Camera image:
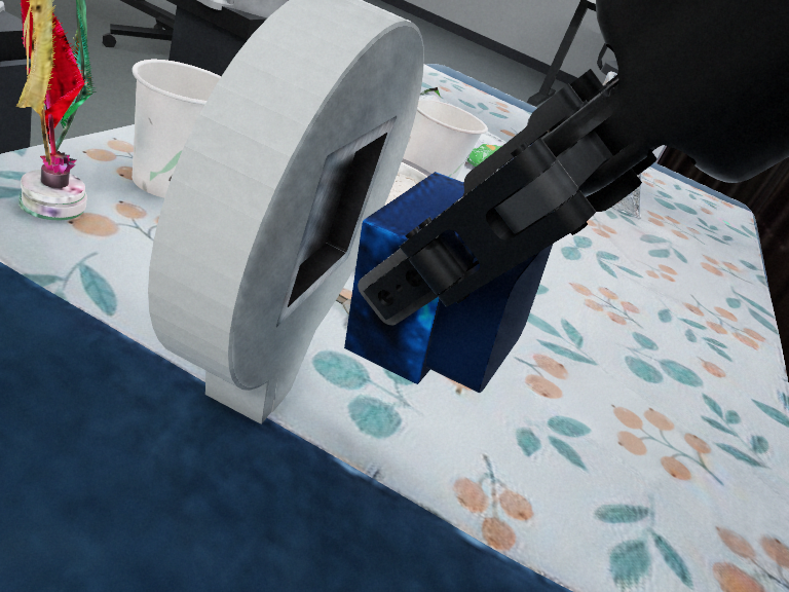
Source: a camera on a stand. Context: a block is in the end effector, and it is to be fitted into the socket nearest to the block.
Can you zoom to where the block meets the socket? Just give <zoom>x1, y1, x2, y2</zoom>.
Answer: <zoom>210, 50, 590, 430</zoom>
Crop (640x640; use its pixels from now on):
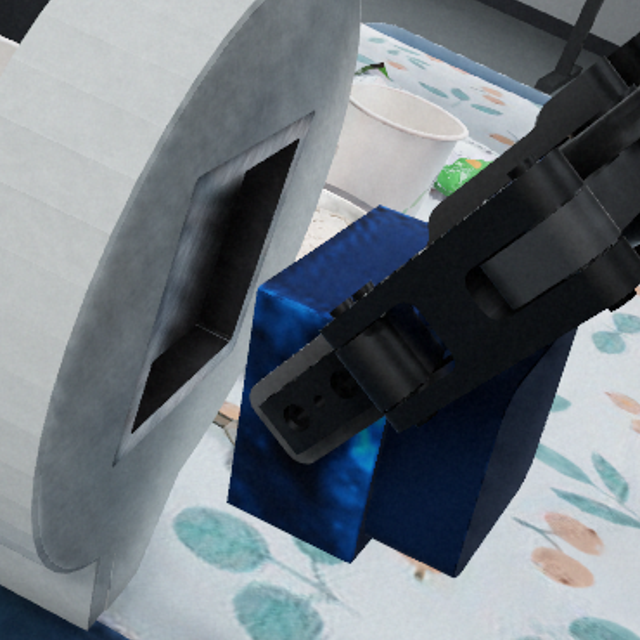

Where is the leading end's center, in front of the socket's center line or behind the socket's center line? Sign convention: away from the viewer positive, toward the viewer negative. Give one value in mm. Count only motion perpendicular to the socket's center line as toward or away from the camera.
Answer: 7.5

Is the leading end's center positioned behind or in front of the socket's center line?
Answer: Behind

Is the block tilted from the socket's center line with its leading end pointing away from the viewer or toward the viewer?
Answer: Away

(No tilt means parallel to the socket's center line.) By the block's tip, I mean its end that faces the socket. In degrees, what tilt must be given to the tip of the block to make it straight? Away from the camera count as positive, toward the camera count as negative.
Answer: -11.8°

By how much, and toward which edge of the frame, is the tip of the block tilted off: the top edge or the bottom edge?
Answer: 2.5° toward the bottom edge

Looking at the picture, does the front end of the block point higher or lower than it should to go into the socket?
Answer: lower

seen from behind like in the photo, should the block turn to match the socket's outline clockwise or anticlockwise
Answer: clockwise

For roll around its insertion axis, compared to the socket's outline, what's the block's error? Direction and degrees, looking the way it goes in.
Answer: Counterclockwise 6.1°

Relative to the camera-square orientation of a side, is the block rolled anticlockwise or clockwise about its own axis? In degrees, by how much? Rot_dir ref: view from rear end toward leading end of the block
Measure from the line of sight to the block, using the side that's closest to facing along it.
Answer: Anticlockwise, 33.7°
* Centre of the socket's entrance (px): [218, 280]
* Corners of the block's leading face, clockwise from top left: [257, 287], [381, 203], [341, 398], [226, 505]
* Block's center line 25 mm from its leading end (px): [390, 387]
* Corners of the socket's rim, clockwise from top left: [201, 198], [300, 137], [231, 340], [129, 436]
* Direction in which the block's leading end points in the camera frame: [-0.86, -0.39, 0.32]

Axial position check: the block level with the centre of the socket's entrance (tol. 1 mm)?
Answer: No
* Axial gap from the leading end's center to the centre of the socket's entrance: 27.0 mm
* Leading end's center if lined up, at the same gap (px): [312, 326]
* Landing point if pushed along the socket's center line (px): [214, 306]
